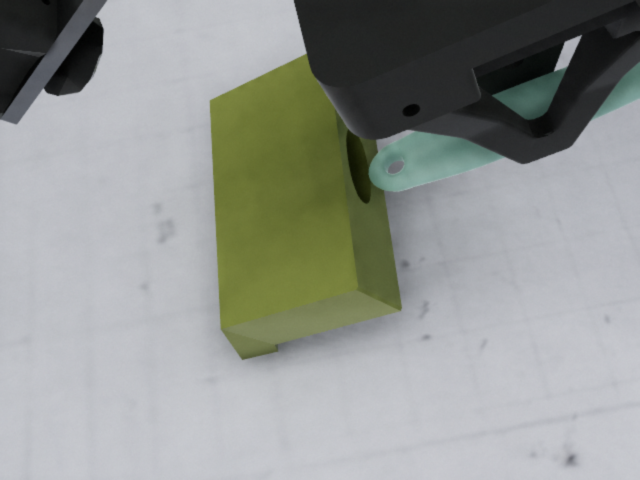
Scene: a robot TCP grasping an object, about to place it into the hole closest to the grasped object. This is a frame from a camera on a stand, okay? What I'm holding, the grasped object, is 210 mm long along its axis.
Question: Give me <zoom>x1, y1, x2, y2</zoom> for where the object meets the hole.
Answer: <zoom>330, 110, 500, 280</zoom>
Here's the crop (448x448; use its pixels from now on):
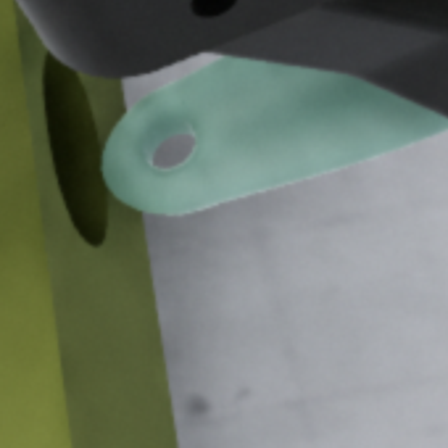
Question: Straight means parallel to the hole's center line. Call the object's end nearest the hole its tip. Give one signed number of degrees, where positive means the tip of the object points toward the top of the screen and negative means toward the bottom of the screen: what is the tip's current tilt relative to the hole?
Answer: -2
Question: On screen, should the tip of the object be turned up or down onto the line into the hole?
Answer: up
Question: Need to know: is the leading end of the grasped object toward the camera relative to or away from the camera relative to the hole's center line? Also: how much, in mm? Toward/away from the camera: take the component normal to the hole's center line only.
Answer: away, 4.2 mm
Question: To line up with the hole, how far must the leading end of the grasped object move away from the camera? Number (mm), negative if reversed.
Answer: -4.2
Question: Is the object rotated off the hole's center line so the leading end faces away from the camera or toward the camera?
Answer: toward
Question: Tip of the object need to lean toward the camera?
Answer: No
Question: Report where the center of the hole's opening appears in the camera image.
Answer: [75, 146]
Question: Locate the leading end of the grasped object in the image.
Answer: [104, 178]
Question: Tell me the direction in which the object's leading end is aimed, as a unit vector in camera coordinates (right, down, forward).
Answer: [-0.90, 0.35, 0.26]
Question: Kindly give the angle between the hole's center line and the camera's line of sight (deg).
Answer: 68°
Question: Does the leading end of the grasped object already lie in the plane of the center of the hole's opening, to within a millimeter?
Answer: yes
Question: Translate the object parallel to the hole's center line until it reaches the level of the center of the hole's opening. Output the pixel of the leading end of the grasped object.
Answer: [103, 179]
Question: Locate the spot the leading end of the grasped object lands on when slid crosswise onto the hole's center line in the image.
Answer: [76, 145]
